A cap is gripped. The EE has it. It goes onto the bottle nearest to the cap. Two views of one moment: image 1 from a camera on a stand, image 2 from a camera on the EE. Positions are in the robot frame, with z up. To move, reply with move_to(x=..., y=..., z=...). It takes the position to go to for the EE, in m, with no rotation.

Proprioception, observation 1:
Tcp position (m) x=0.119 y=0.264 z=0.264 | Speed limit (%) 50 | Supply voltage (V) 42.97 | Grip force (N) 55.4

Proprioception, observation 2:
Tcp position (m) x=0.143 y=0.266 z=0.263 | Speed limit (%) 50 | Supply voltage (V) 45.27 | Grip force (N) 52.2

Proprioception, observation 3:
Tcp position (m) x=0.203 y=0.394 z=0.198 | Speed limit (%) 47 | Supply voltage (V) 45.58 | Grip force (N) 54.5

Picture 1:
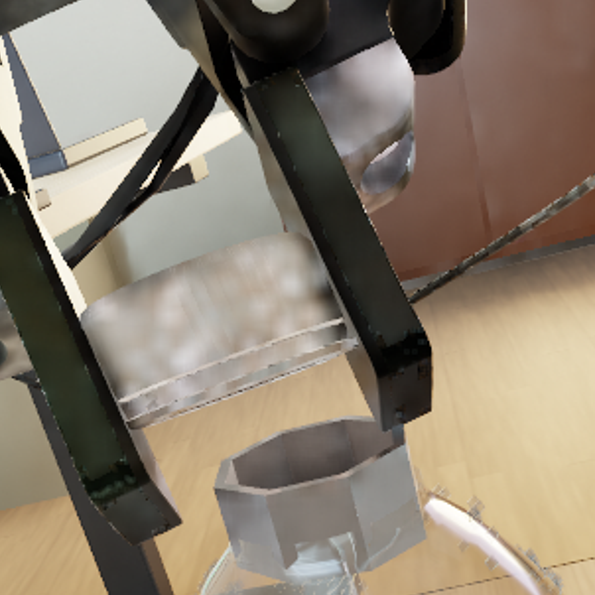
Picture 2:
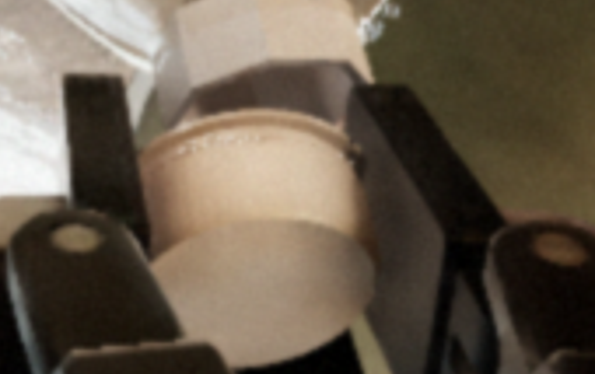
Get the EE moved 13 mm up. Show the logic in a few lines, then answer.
Now at x=0.203 y=0.394 z=0.198
Move by x=0.000 y=0.000 z=0.013
x: 0.203 + 0.000 = 0.203
y: 0.394 + 0.000 = 0.394
z: 0.198 + 0.013 = 0.211
Answer: move_to(x=0.203, y=0.394, z=0.211)
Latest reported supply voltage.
45.58 V
